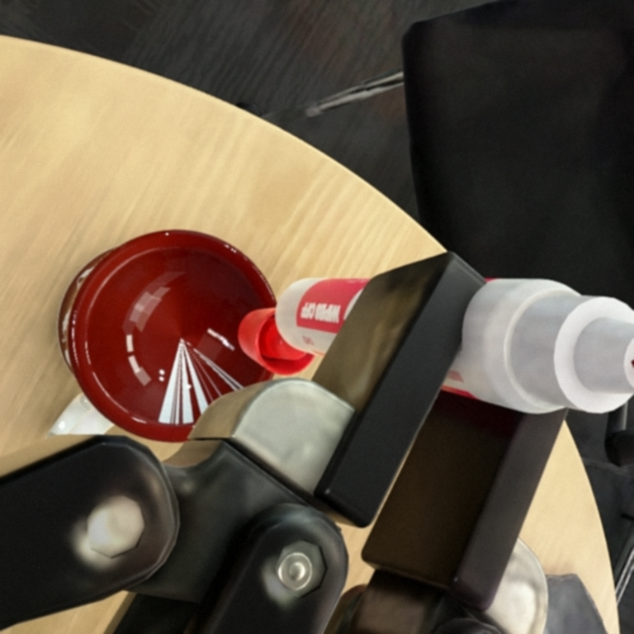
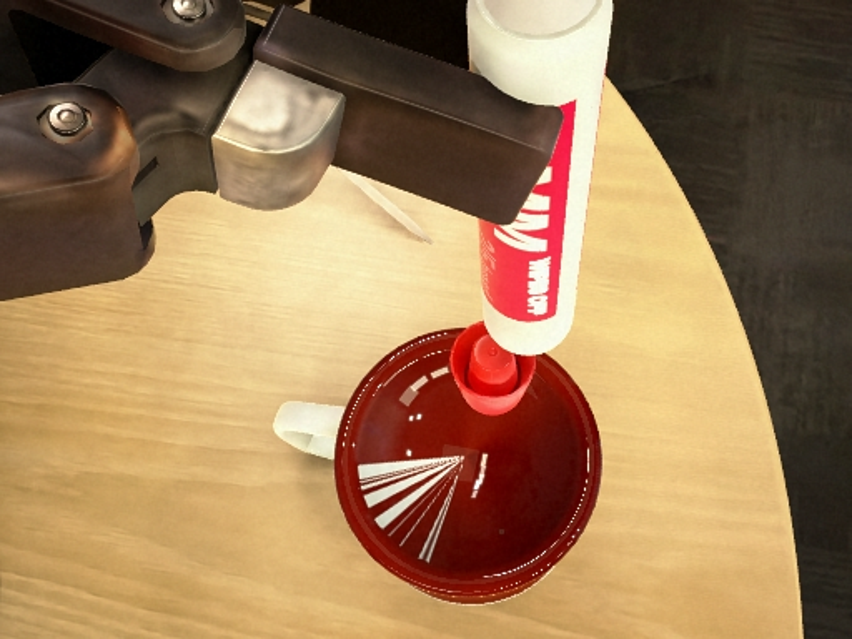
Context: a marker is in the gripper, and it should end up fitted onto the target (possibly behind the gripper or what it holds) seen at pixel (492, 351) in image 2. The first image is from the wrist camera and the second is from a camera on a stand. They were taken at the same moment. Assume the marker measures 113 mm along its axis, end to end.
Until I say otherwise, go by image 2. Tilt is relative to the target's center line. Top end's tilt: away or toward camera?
away
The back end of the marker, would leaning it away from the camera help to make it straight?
No
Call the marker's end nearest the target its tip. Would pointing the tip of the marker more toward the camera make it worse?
Yes
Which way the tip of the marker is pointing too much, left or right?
It points too much to the right.
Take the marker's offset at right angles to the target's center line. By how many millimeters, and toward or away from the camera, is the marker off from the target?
5 mm away from the camera.
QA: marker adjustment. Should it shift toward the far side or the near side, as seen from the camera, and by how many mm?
Near side, 5 mm
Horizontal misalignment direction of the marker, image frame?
right
